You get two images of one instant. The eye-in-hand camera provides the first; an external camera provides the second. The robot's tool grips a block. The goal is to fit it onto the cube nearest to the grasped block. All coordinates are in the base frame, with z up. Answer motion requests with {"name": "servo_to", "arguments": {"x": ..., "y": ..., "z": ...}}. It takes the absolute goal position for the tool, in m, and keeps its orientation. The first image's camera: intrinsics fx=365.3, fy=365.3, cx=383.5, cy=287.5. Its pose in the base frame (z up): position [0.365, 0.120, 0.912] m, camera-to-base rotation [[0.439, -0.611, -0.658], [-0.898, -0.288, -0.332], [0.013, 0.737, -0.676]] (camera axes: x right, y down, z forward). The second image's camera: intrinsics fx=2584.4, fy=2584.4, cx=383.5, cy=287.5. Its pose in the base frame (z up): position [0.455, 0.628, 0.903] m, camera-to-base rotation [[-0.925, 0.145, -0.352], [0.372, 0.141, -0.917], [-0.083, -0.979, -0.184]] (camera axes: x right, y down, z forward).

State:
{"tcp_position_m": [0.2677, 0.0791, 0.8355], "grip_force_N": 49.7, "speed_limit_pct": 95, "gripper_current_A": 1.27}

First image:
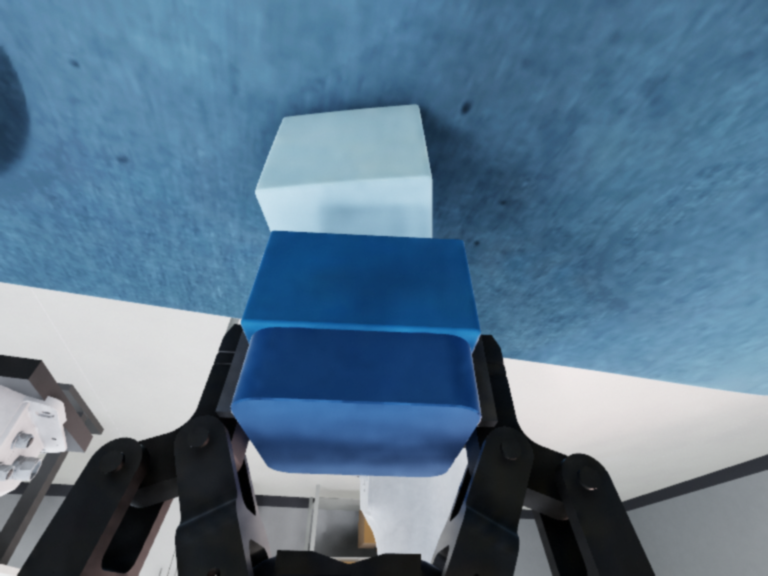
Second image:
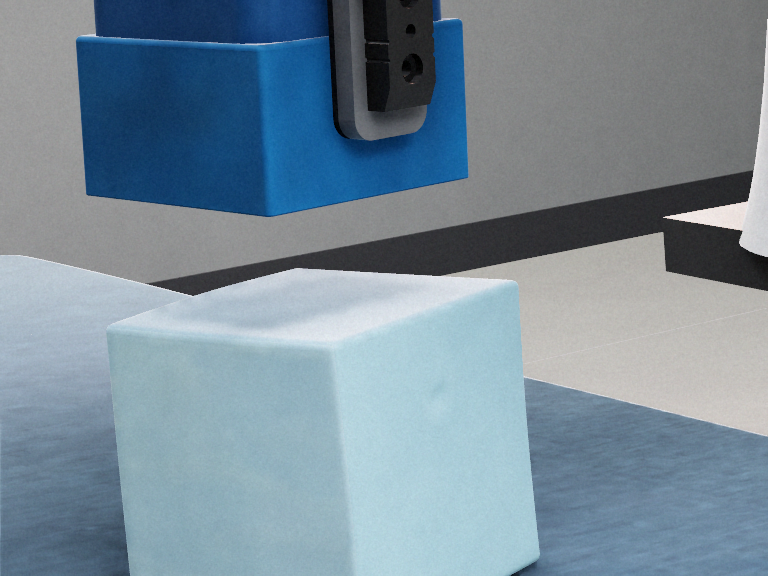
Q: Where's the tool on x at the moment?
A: 0.2677 m
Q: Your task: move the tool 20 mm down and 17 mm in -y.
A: {"name": "servo_to", "arguments": {"x": 0.2677, "y": 0.0621, "z": 0.8155}}
